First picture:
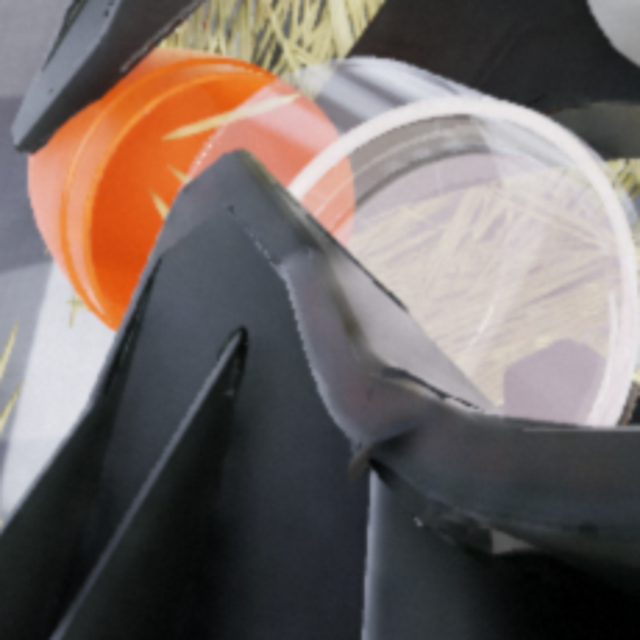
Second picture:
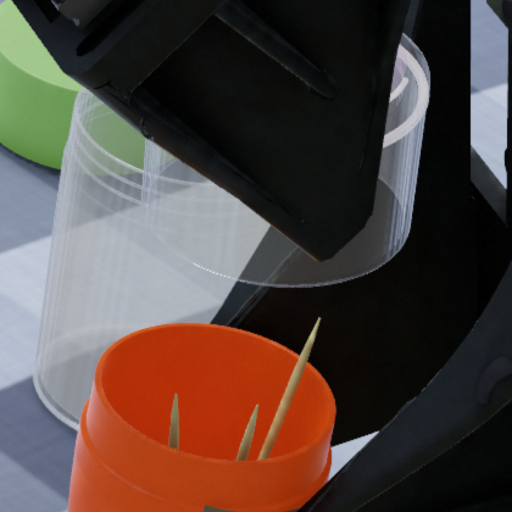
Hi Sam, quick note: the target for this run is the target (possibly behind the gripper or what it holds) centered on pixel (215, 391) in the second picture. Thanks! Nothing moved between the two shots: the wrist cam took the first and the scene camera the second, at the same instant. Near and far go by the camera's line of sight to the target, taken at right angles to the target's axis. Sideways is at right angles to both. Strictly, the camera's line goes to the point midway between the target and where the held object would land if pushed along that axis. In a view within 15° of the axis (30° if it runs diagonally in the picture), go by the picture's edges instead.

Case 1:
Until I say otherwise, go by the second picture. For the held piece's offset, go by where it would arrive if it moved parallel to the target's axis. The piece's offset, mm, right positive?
4 mm

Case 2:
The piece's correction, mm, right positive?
-4 mm

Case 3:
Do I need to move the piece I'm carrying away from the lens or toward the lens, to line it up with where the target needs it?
I need to move it toward the lens.

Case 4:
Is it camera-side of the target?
No.

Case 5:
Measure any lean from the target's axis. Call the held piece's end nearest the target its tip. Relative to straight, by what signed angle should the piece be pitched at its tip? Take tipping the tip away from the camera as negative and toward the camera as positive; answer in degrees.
+2°

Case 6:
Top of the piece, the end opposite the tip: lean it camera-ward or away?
Away

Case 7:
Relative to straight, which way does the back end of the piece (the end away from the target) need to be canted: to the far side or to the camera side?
Far side

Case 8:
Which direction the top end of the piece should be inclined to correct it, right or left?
It should be inclined to the right.
